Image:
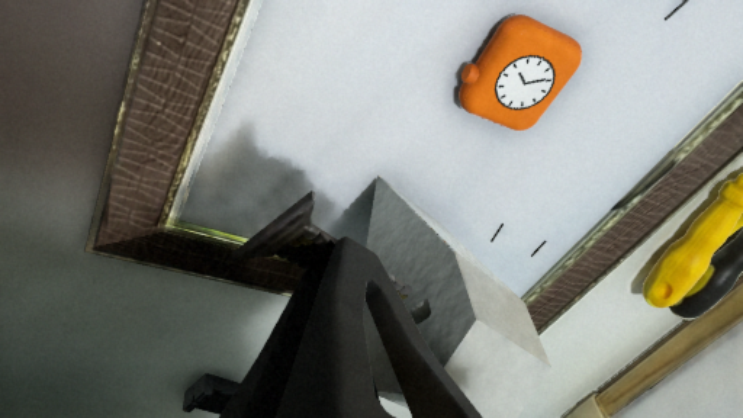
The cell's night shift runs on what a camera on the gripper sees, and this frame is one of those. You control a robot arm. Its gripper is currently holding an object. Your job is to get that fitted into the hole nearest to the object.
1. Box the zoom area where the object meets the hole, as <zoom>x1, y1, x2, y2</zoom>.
<zoom>270, 180, 480, 390</zoom>
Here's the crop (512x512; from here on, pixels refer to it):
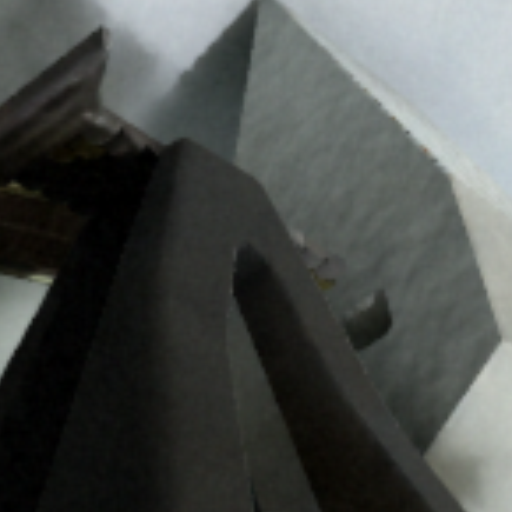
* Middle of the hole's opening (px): [338, 340]
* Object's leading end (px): [318, 291]
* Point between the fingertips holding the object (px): [172, 197]
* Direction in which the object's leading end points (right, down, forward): [0.67, 0.46, 0.58]
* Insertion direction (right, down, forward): [0.67, 0.48, 0.56]
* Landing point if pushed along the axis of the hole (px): [352, 312]
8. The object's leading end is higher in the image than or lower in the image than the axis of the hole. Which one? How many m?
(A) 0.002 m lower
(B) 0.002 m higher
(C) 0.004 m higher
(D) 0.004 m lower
C
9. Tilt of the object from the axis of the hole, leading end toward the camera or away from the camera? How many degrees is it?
1° away
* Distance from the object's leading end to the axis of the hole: 0.004 m
